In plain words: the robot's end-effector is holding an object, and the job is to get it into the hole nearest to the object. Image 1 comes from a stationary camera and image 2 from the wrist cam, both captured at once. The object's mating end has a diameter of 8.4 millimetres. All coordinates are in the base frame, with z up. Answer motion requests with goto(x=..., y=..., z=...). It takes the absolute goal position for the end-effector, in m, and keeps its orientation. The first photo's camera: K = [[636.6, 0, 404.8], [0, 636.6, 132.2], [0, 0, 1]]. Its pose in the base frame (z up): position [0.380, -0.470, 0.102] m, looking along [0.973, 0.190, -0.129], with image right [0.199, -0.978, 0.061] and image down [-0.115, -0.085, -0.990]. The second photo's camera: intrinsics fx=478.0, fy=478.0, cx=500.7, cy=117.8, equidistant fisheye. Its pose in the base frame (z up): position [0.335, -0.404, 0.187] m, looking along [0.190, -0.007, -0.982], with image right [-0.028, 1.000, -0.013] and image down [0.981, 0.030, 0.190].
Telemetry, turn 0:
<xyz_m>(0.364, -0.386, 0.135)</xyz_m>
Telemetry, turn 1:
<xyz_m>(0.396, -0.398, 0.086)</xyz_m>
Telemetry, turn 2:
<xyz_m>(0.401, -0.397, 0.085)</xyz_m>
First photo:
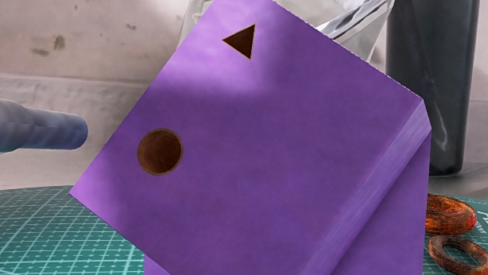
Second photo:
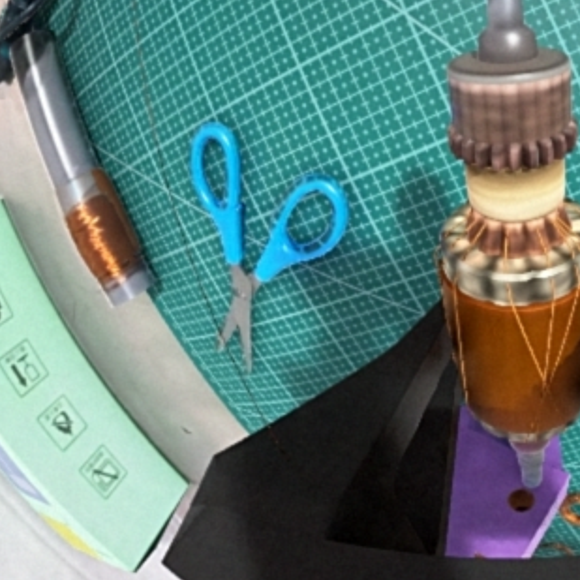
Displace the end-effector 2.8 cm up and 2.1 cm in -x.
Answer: goto(x=0.380, y=-0.397, z=0.113)
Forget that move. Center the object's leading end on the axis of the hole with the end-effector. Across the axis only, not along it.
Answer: goto(x=0.401, y=-0.401, z=0.086)
